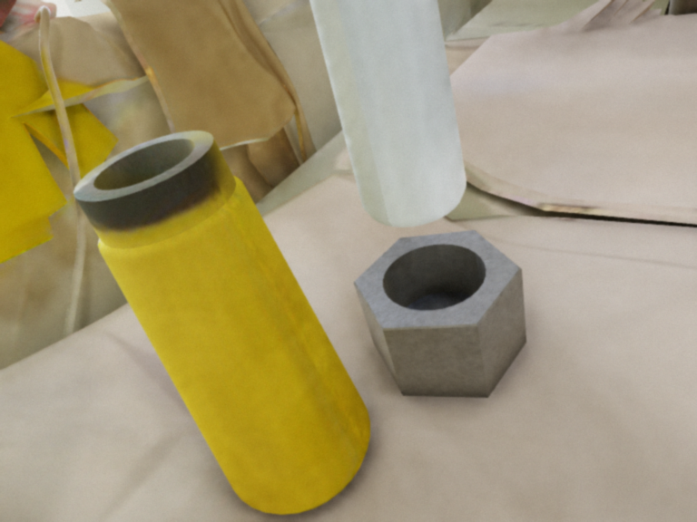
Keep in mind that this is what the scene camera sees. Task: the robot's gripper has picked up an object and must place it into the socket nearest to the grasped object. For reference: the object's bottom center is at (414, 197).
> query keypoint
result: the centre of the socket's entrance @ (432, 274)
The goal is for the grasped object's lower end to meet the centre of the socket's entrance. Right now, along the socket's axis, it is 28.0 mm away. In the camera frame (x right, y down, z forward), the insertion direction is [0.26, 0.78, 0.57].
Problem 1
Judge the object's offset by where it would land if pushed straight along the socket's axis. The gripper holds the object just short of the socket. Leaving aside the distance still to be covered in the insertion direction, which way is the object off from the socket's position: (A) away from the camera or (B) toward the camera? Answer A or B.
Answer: A

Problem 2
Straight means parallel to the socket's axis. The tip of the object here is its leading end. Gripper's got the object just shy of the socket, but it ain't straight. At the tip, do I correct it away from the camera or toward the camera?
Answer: Toward

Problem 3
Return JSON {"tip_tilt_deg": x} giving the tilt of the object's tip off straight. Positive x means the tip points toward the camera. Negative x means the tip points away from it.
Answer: {"tip_tilt_deg": -3.6}

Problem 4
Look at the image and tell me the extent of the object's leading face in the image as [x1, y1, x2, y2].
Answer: [366, 171, 464, 228]

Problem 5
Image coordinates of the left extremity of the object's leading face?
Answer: (366, 208)

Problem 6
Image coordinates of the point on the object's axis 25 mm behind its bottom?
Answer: (400, 132)

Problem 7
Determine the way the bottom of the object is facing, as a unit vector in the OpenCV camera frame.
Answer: [0.26, 0.74, 0.62]

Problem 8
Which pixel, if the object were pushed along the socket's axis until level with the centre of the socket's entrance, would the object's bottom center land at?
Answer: (427, 260)

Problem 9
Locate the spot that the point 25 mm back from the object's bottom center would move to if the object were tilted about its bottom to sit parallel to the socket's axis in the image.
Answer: (400, 130)
